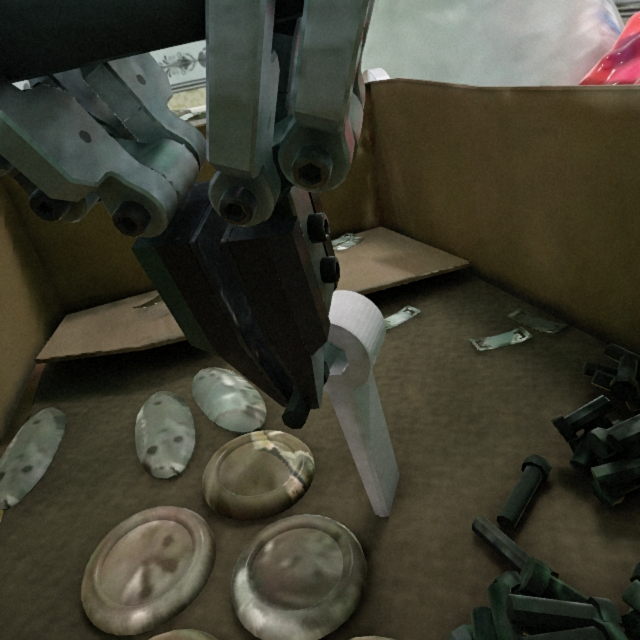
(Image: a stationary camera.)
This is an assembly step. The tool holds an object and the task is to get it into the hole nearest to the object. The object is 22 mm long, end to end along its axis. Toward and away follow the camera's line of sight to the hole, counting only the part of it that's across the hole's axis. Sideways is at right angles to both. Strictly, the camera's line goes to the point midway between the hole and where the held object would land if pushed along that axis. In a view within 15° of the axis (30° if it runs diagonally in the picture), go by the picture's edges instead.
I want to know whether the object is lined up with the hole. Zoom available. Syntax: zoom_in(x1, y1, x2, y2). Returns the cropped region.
zoom_in(270, 300, 410, 440)
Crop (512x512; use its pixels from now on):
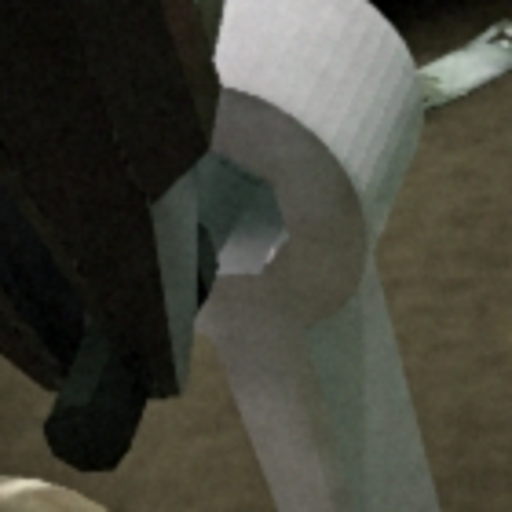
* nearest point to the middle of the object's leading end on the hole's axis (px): (186,268)
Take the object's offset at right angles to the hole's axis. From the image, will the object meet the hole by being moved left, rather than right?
No
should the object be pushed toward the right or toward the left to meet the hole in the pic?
toward the right
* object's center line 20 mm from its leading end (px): (91,424)
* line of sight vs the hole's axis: 40 deg
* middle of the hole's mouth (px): (214,216)
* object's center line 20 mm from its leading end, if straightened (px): (61,425)
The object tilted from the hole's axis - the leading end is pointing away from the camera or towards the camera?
away
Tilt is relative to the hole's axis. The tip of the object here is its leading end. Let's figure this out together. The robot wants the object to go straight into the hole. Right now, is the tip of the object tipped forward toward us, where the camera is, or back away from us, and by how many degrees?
Back away from us, 4 degrees.
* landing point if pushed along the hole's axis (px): (190,202)
